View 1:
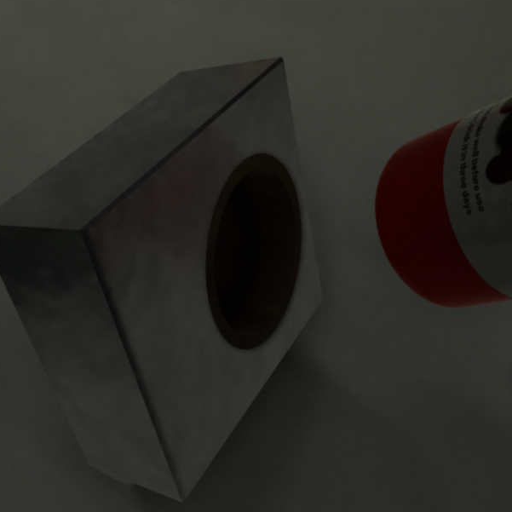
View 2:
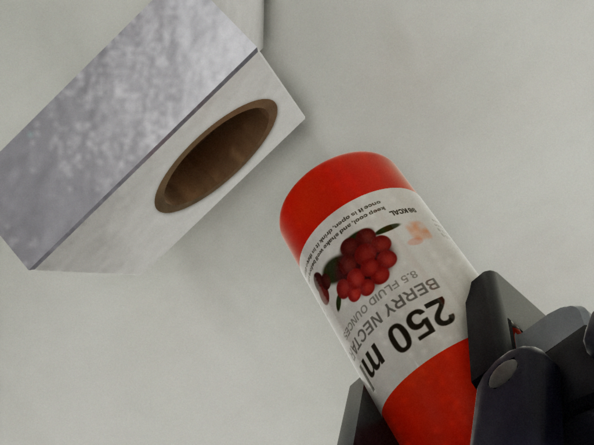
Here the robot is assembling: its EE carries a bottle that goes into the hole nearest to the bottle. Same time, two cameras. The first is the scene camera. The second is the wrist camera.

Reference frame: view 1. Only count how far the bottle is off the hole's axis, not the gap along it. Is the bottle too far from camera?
Yes

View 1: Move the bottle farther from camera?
No

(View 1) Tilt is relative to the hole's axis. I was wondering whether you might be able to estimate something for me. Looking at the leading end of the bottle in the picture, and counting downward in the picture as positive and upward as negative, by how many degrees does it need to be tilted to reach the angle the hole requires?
-17°

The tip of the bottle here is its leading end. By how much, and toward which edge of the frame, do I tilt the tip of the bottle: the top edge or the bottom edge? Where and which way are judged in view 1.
17° toward the top edge

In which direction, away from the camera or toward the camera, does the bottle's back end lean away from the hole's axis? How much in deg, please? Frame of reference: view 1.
toward, 22 deg

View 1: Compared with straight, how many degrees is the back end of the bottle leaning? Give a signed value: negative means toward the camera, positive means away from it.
-22°

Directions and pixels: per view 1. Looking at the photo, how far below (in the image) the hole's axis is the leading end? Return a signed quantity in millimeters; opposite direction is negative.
-6.8

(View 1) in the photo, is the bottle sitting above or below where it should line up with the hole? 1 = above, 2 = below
1
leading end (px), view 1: x=426, y=226
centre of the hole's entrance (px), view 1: x=258, y=253
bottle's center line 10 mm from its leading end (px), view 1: x=480, y=211
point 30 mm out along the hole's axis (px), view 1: x=422, y=265
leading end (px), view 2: x=334, y=195
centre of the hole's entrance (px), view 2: x=218, y=157
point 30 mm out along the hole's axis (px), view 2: x=299, y=246
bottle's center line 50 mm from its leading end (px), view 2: x=446, y=365
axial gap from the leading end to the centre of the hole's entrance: 26.7 mm
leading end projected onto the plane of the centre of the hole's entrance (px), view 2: x=261, y=118
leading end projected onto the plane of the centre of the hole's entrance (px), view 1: x=289, y=221

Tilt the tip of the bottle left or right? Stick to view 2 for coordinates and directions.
Left

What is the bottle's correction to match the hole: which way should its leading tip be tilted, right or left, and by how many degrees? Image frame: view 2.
Left, 9 degrees
